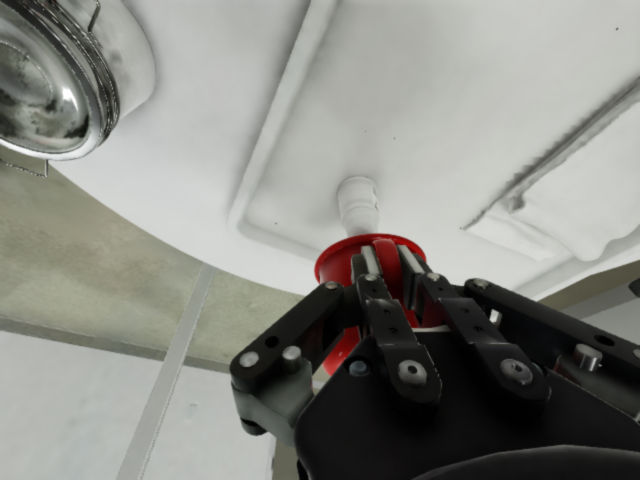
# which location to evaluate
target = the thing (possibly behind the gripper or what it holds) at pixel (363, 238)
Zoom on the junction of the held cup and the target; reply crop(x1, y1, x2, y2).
crop(230, 170, 410, 350)
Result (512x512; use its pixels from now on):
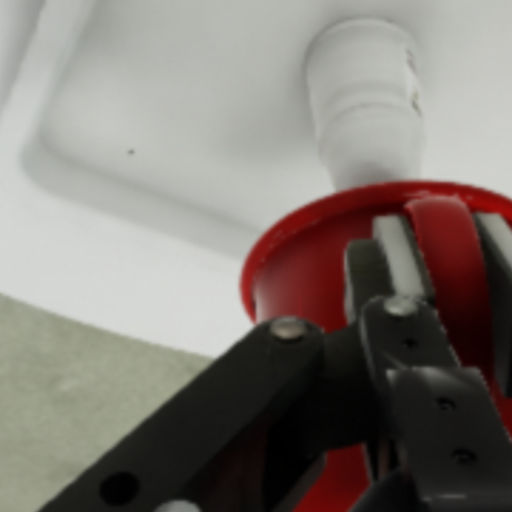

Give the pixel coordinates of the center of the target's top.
(378, 195)

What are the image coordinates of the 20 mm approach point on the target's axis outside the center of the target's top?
(384, 241)

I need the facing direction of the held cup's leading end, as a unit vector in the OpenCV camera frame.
[0.00, -0.76, 0.65]

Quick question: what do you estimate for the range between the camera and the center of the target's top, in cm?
25.7 cm

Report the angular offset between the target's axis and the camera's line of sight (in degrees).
46

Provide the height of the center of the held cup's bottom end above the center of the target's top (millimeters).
35

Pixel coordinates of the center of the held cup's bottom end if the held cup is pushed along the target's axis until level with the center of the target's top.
(383, 194)

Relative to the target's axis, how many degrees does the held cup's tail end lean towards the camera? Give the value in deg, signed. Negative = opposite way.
-4
